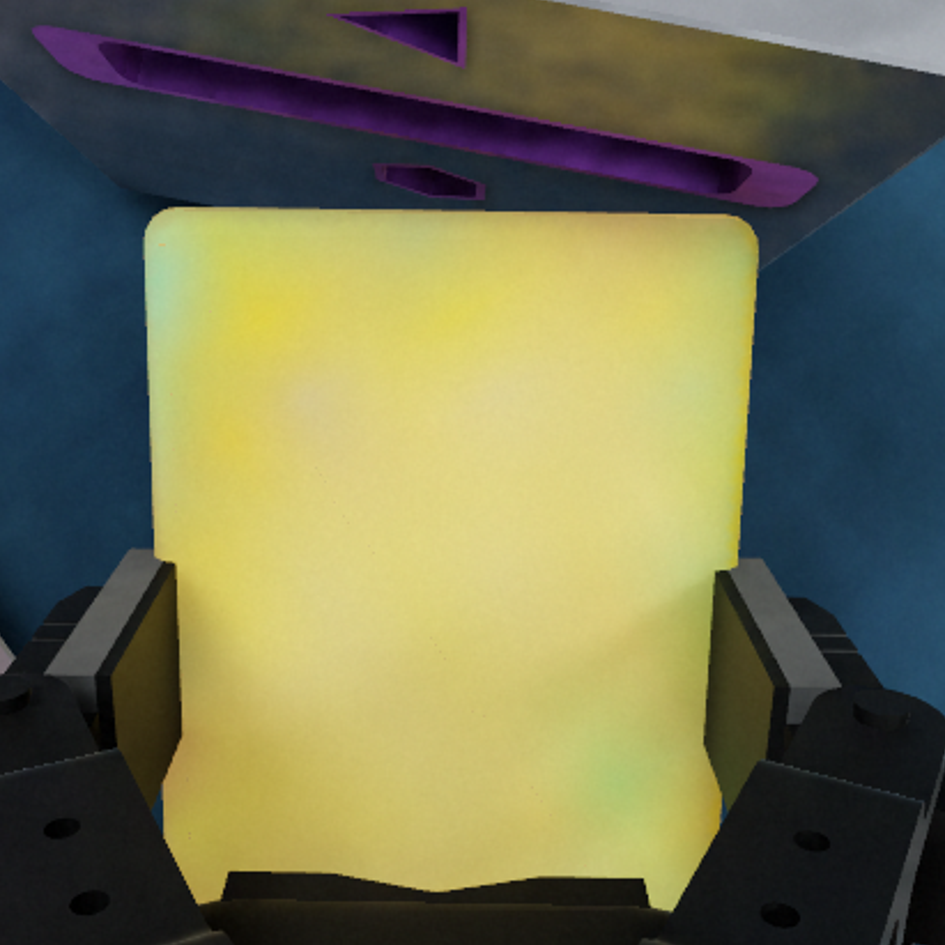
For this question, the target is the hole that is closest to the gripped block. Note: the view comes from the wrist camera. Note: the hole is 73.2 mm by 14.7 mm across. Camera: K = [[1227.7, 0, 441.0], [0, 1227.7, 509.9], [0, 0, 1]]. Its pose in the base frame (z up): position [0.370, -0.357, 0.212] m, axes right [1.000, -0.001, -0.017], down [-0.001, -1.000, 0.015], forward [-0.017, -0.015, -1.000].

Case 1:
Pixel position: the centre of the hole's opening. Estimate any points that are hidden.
(425, 121)
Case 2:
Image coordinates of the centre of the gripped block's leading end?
(452, 209)
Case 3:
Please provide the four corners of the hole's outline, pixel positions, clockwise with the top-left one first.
(88, 37), (760, 164), (729, 197), (125, 82)
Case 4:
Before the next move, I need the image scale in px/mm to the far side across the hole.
2.6
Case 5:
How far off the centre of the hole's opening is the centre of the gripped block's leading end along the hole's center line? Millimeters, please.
8 mm
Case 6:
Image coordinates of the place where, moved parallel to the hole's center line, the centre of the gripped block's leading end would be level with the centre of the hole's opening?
(466, 139)
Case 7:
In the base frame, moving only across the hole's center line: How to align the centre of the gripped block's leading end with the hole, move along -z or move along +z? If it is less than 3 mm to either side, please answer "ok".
+z
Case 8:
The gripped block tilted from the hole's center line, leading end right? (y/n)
no
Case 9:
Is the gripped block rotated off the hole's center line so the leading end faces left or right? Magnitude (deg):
10 degrees left
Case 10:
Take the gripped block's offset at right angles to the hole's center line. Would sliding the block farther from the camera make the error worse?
Yes
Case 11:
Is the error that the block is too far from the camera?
Yes
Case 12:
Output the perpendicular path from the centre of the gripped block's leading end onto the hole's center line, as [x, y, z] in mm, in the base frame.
[-4.6, 0.9, 3.8]
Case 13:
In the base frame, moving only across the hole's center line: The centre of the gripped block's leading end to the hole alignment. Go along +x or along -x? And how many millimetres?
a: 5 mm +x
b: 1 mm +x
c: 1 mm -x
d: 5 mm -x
d
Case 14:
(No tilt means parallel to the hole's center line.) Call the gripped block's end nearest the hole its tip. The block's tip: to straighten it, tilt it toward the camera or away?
Away, by 12°.
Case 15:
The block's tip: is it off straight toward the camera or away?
Toward, by 12°.
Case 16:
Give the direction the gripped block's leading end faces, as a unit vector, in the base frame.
[0.02, 0.98, 0.21]
